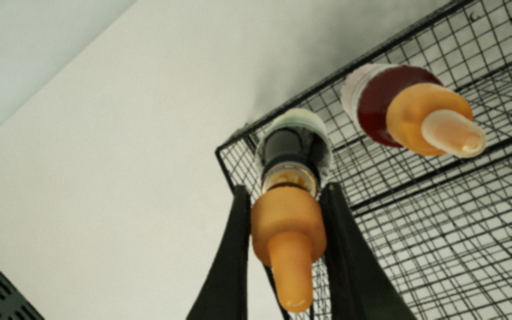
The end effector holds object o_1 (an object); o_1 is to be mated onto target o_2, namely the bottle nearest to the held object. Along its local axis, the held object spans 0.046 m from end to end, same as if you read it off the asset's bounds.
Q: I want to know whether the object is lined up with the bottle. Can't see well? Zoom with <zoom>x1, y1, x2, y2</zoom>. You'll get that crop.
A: <zoom>170, 100, 390, 320</zoom>
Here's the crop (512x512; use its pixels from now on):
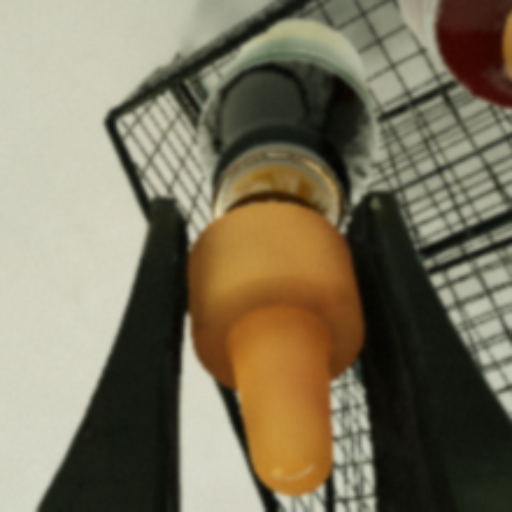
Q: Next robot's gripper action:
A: Tilt the object's tail end 9° left and 10° toward the camera, pivoting on its leading end. Then guide it straight on.
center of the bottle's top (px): (273, 246)
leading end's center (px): (268, 267)
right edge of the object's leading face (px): (350, 271)
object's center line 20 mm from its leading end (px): (277, 344)
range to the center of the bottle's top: 14.2 cm
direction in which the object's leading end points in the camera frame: [0.01, -0.49, 0.87]
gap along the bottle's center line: 10 mm
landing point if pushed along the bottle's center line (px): (271, 245)
